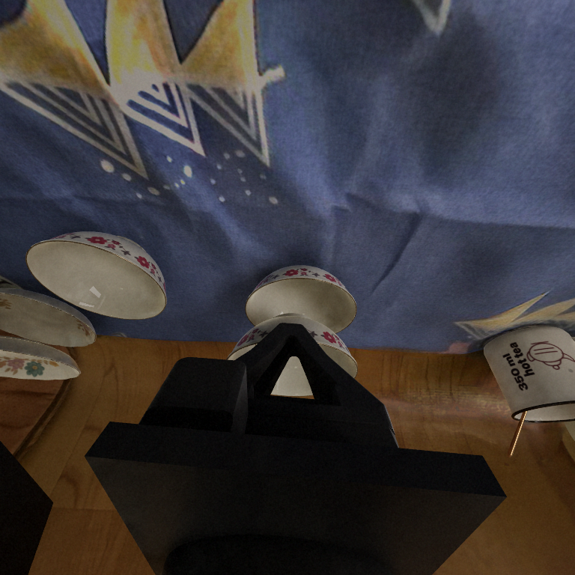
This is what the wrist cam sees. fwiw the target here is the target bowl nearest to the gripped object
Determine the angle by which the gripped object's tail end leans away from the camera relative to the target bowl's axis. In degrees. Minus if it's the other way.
-3

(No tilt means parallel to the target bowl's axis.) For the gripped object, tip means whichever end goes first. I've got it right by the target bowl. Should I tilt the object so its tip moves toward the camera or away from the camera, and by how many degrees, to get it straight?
Tip toward the camera, 3°

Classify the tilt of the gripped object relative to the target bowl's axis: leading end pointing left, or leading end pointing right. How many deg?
0°

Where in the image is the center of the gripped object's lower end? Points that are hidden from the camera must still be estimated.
(292, 327)

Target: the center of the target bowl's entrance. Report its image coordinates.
(300, 314)

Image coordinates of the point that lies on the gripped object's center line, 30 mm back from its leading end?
(291, 362)

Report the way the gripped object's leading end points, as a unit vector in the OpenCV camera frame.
[0.03, -0.74, 0.67]

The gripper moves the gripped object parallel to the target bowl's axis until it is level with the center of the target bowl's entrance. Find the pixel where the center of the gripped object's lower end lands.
(292, 314)

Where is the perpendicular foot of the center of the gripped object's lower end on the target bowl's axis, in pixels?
(300, 327)
